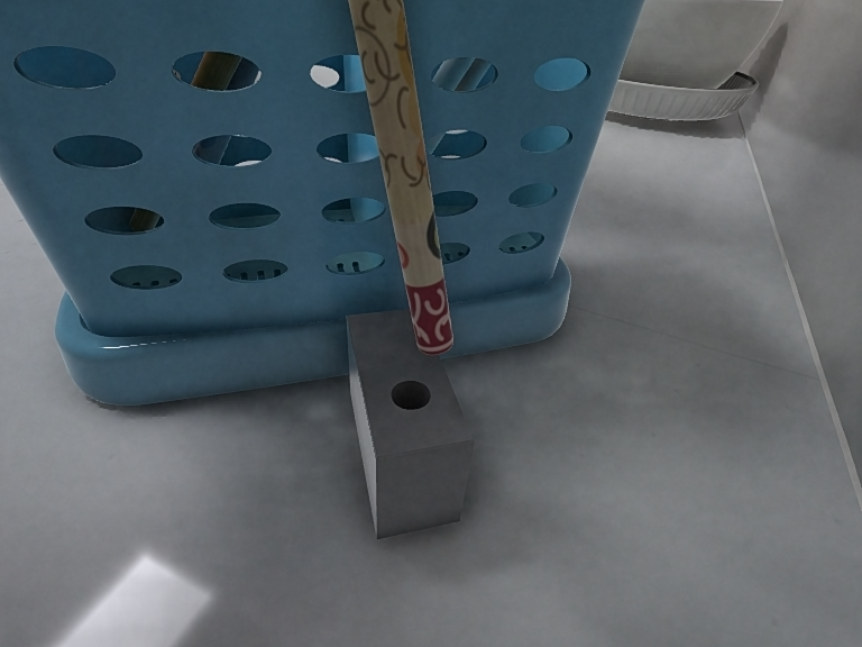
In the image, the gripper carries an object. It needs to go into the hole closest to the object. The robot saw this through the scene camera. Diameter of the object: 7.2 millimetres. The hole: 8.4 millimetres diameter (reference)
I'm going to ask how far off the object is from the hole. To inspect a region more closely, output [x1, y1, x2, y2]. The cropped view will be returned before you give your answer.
[290, 210, 560, 480]
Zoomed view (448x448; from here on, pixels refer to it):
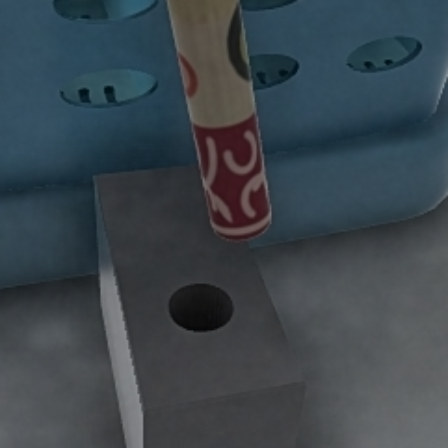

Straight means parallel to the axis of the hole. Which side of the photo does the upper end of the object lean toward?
The left.

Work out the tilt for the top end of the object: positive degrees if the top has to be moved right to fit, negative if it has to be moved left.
+12.3°

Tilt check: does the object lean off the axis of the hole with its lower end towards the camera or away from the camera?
towards

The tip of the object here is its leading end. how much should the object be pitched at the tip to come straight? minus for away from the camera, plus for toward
-5.2°

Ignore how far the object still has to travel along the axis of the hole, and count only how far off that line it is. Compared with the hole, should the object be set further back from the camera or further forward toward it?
Further forward
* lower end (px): [242, 227]
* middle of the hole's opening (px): [200, 307]
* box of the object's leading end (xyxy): [212, 209, 272, 245]
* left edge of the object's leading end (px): [212, 230]
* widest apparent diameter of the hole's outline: 65 px
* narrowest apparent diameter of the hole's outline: 48 px
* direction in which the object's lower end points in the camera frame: [0.15, 0.84, 0.53]
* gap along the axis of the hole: 13.0 mm
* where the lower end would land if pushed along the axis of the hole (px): [235, 303]
